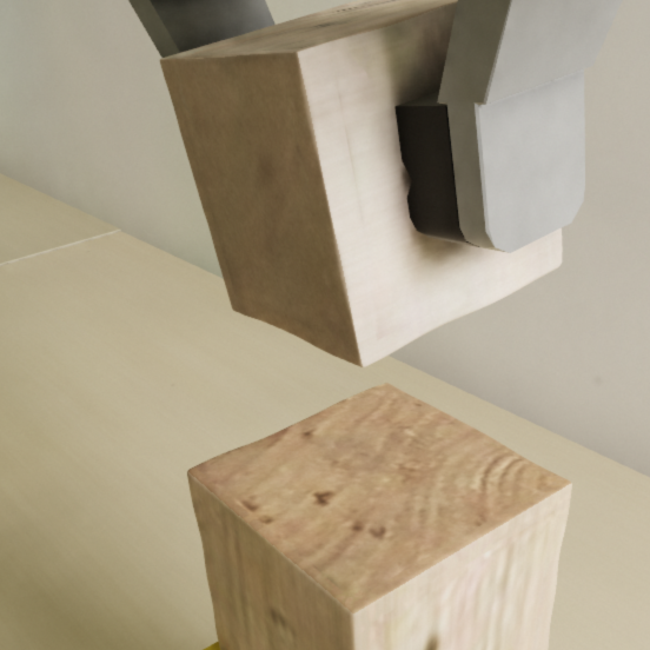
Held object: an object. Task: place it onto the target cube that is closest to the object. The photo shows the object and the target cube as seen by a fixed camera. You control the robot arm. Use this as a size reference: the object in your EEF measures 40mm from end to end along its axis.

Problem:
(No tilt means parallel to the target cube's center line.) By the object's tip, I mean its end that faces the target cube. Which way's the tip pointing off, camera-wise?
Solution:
Toward the camera.
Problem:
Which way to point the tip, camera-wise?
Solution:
Away from the camera.
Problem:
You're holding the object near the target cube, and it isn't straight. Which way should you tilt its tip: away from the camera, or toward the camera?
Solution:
away
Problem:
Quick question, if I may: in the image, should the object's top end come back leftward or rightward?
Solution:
It should come back 9° rightward.
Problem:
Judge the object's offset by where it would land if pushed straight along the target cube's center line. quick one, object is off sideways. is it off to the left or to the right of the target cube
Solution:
to the right
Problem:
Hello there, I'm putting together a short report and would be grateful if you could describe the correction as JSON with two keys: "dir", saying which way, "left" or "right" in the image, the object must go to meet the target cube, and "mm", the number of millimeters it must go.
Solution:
{"dir": "left", "mm": 3.2}
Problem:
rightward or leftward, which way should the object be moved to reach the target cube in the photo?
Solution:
leftward
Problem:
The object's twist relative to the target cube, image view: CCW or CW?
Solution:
CW
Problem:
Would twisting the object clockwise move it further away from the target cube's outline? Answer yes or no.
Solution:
Yes
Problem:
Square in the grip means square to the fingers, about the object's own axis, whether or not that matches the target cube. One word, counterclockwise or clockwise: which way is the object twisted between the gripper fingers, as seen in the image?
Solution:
clockwise
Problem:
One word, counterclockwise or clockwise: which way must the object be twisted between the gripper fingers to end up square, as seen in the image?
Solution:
counterclockwise
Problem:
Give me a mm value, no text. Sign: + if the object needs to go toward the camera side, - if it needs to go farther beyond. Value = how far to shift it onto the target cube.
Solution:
9.5
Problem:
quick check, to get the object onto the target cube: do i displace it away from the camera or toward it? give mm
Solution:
toward the camera, 9.5 mm
